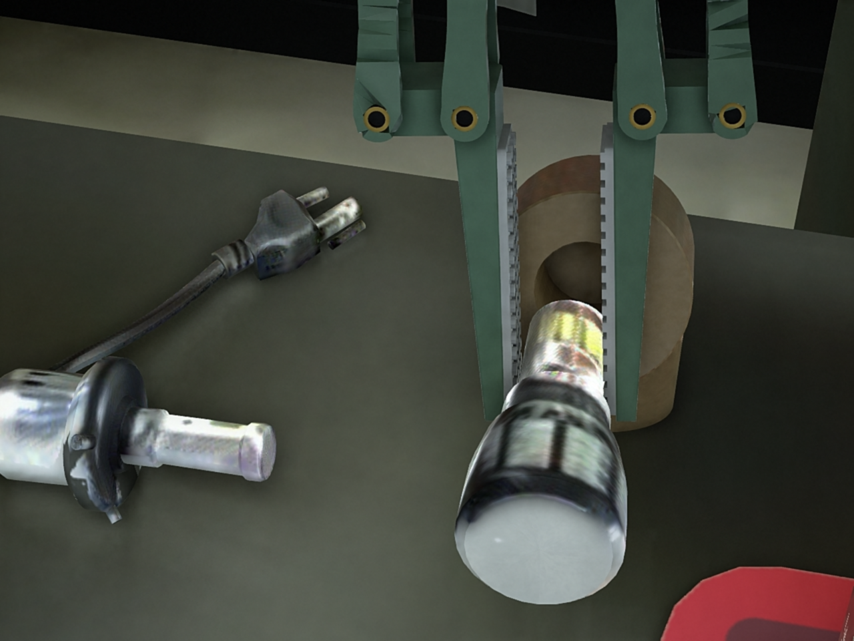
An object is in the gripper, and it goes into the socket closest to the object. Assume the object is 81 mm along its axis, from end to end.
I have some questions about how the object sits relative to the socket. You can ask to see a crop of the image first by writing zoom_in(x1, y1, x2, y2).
zoom_in(414, 150, 854, 590)
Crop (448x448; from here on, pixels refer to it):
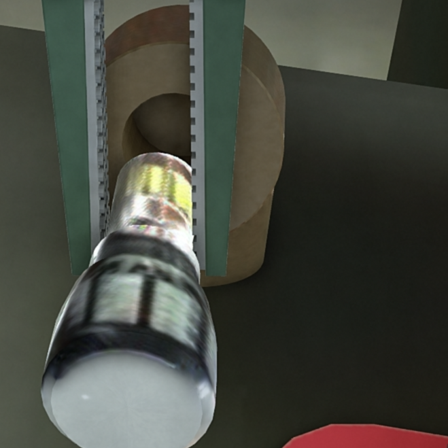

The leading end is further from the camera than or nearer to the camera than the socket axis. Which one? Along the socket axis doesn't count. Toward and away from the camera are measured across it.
Further

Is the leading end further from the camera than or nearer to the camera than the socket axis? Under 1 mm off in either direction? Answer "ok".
Further

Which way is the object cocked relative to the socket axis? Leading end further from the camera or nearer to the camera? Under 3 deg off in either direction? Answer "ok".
Nearer

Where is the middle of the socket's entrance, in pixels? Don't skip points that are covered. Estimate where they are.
(175,145)

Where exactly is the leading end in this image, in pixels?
(158,186)

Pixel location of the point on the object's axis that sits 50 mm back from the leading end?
(138,316)

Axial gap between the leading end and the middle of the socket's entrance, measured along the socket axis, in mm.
10 mm

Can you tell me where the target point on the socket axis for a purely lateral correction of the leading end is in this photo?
(173,157)

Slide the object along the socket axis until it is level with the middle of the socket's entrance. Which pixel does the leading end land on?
(160,174)
